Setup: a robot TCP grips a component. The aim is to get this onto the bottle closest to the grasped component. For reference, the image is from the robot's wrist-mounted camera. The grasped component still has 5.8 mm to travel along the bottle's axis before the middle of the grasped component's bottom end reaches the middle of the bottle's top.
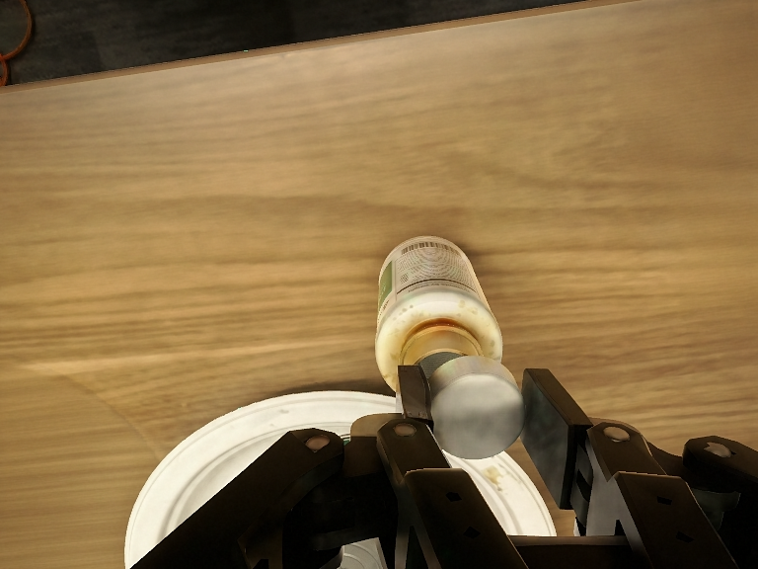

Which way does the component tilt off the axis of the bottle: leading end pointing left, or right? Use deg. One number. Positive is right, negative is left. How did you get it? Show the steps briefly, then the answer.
Leading end at (469, 398)
10 mm back along its center line: (476, 416)
If it were straight, that would be at (474, 417)
The difference has a component of 2.5 px right
At about 3.71 px/mm, that's 2.5 / 3.71 = 0.7 mm
Its rear end leans asin(0.7 / 10) = 4° that way, so its leading end points left
Answer: -4
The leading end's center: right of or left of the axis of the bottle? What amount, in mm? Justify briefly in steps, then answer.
Leading end at (469, 398), bottle at (444, 382)
Gap along the axis ≈ 5.8 mm
Pushed straight on, it lands at (467, 388)
Its miss has a component of 20.6 px right
Scale that way ≈ 3.39 px/mm
Offset = 20.6 / 3.39 = 6.1 mm
Answer: right, 6.1 mm
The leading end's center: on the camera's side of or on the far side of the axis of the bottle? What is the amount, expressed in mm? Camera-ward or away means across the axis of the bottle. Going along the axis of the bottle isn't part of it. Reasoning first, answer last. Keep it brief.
Leading end at (469, 398), bottle at (444, 382)
Gap along the axis ≈ 5.8 mm
Pushed straight on, it lands at (467, 388)
Its miss has a component of 10.0 px away from the camera
Scale that way ≈ 2.99 px/mm
Offset = 10.0 / 2.99 = 3.3 mm
Answer: far side, 3.3 mm
